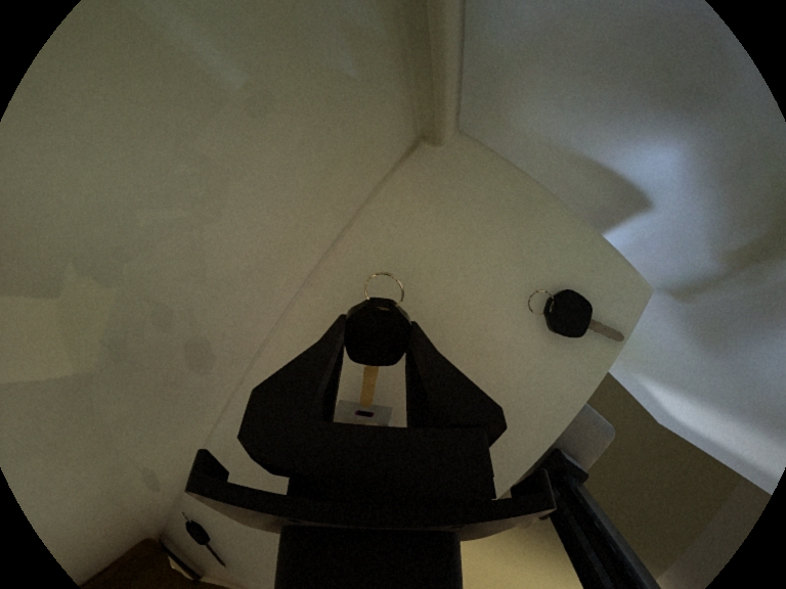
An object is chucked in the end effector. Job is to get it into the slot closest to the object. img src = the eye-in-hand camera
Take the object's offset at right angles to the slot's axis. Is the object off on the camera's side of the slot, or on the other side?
the camera's side
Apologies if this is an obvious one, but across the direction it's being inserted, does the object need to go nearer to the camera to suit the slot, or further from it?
further
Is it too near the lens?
Yes
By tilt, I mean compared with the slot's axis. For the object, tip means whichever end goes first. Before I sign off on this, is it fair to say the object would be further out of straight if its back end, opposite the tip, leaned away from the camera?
No
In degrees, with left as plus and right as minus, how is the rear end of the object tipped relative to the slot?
-6.8°
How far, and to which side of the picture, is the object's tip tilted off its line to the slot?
6.8° to the left
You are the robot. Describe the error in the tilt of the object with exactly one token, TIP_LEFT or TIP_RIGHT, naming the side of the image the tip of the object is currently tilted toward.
TIP_LEFT
